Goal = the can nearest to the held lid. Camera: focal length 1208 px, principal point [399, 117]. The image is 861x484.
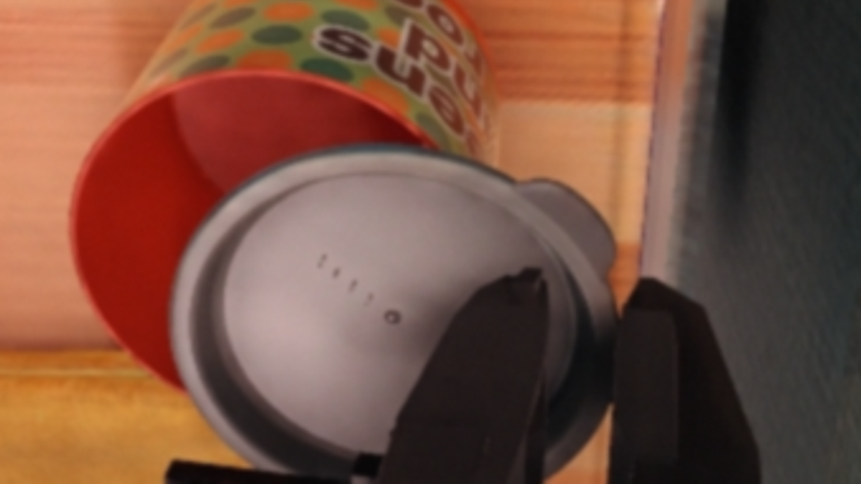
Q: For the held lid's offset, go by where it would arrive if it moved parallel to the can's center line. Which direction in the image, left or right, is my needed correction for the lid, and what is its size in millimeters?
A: Left, 19.6 mm
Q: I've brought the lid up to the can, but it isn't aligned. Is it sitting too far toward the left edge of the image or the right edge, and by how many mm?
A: The right edge, 19.6 mm
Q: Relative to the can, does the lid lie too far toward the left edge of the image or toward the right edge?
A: It lies too far toward the right edge.
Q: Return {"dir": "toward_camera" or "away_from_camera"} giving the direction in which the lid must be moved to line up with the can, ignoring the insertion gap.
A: {"dir": "toward_camera"}
